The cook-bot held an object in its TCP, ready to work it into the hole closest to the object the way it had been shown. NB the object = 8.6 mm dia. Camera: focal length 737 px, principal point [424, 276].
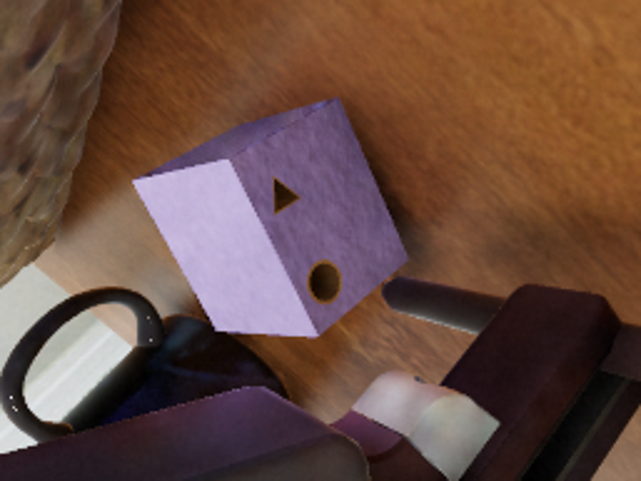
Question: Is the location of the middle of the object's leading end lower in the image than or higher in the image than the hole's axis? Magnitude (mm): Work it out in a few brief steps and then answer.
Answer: Leading end at [390, 291], hole at [324, 282]
Gap along the axis ≈ 16.9 mm
Pushed straight in, it lands at [345, 291]
Its miss has a component of 9.9 px down in the image
Scale that way ≈ 3.94 px/mm
Offset = 9.9 / 3.94 = 2.5 mm
Final answer: Lower, 2.5 mm
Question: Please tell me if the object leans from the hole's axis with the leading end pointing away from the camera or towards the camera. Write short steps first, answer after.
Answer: If it were straight, the object would be seen about 44° from end-on
It's seen about 32° from end-on
Its tail end leans 44 - 32 = 12° towards the camera, so its leading end points away from the camera
Final answer: Away
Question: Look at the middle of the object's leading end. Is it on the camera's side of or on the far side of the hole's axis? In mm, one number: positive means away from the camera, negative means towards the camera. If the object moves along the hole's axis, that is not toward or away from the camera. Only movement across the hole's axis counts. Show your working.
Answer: Leading end at [390, 291], hole at [324, 282]
Gap along the axis ≈ 16.9 mm
Pushed straight in, it lands at [345, 291]
Its miss has a component of 20.2 px away from the camera
Scale that way ≈ 3.05 px/mm
Offset = 20.2 / 3.05 = 6.6 mm
Final answer: 6.6
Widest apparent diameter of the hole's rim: 38 px
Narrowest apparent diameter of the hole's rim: 30 px
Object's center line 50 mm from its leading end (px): [530, 325]
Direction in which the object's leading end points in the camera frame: [-0.55, -0.11, 0.83]
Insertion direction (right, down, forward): [-0.73, 0.02, 0.69]
